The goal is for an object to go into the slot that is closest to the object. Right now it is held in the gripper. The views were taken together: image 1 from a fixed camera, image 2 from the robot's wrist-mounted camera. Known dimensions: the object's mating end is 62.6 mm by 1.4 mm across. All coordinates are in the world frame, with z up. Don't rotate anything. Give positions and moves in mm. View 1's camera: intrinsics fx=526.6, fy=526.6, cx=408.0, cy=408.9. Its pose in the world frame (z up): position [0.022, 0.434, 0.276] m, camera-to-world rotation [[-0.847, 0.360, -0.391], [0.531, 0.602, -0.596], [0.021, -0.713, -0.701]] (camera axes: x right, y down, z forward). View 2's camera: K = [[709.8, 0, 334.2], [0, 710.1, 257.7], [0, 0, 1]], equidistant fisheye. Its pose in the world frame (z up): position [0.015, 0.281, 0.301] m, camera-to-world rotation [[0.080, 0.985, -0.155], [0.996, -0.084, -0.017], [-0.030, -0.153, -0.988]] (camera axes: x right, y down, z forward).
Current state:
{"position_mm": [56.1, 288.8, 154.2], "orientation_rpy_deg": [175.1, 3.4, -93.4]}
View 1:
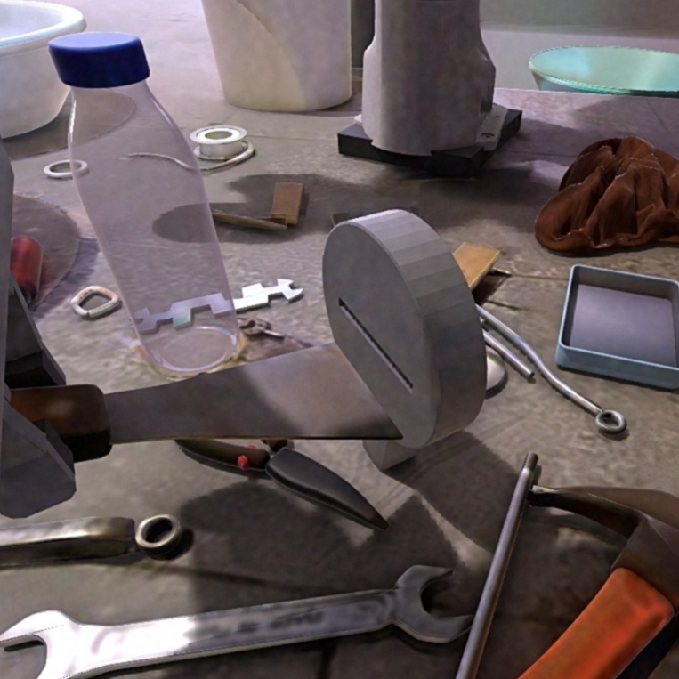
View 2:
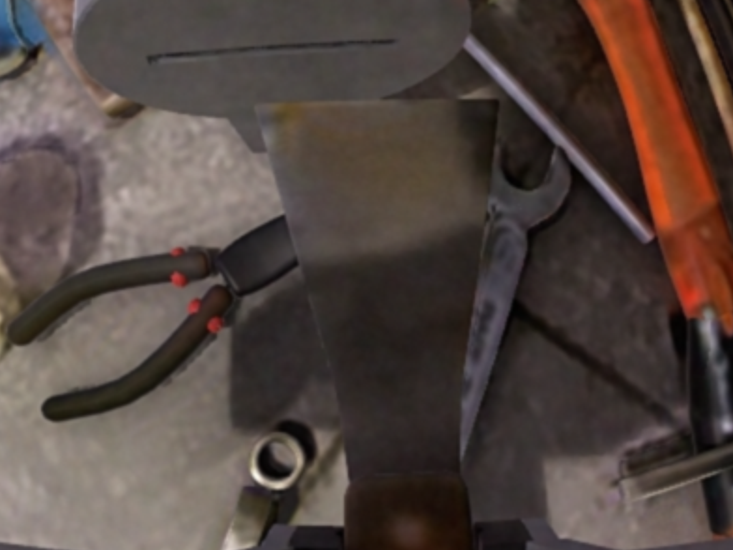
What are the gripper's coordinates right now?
[56.1, 288.8, 154.2]
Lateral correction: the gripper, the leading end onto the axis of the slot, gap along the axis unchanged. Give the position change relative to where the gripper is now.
[0.0, -26.1, -1.5]
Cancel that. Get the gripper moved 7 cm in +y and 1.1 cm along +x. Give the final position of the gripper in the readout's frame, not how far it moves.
[67.1, 358.8, 154.2]
